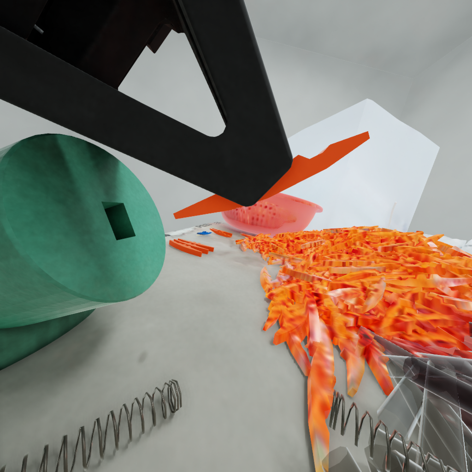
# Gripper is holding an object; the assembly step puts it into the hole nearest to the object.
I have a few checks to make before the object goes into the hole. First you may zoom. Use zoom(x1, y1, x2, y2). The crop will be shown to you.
zoom(50, 120, 280, 350)
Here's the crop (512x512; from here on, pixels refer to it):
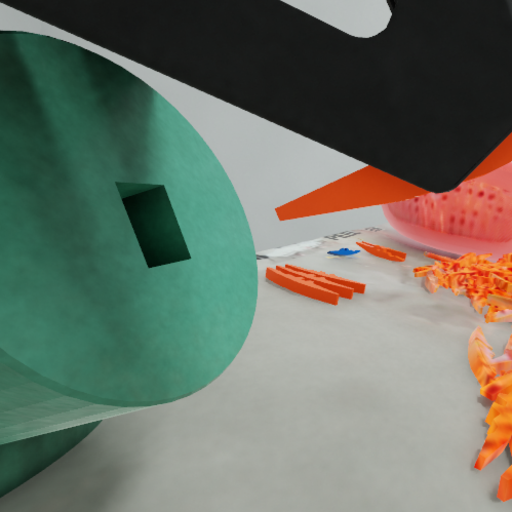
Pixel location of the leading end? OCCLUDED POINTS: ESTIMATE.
(287, 215)
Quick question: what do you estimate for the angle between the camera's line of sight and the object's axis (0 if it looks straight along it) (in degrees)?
67°
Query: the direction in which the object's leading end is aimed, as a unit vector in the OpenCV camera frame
[-0.92, 0.37, 0.13]
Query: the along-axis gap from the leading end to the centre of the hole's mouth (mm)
20.9 mm
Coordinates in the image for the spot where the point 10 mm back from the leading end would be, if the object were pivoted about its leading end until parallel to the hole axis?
(364, 191)
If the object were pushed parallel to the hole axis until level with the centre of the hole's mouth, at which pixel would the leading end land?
(137, 260)
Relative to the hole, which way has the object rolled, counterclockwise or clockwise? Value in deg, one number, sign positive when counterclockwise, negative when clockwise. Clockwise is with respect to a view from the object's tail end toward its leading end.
+1
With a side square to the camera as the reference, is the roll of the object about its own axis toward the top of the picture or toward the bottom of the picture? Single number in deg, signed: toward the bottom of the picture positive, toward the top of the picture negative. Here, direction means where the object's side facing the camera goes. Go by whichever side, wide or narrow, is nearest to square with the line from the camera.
-7
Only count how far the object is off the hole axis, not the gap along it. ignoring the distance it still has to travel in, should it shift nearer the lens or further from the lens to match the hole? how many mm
further from the lens, 5.8 mm
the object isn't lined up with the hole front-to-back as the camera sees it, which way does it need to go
back, away from the camera
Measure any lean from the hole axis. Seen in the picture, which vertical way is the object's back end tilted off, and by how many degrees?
Up, 6°
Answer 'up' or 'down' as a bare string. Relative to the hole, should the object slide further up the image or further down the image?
up
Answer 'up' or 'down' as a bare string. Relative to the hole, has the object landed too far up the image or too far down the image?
down
